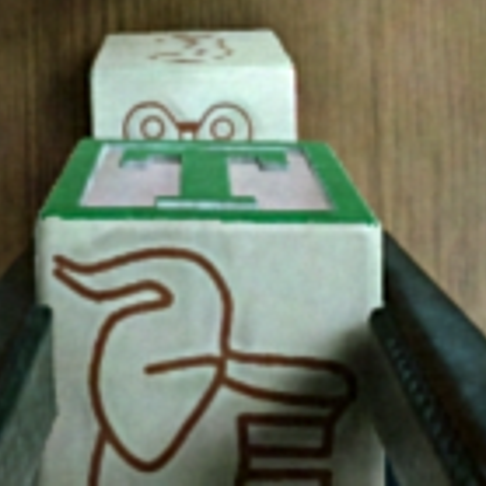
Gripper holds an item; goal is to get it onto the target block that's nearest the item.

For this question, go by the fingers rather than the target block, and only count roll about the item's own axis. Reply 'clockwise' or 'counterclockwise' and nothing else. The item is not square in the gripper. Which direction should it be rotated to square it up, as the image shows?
counterclockwise
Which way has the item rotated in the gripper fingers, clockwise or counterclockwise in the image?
Clockwise
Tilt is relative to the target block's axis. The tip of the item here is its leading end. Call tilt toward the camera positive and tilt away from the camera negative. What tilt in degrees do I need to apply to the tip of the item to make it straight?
+4°
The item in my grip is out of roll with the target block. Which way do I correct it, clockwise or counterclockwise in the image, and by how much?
Counterclockwise, by 2°.
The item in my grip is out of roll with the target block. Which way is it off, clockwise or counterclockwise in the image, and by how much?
Clockwise, by 2°.
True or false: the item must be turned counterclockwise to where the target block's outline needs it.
True
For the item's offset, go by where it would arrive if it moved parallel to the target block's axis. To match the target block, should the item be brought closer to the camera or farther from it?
Closer
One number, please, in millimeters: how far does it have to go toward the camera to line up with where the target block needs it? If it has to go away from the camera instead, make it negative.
+2.8 mm
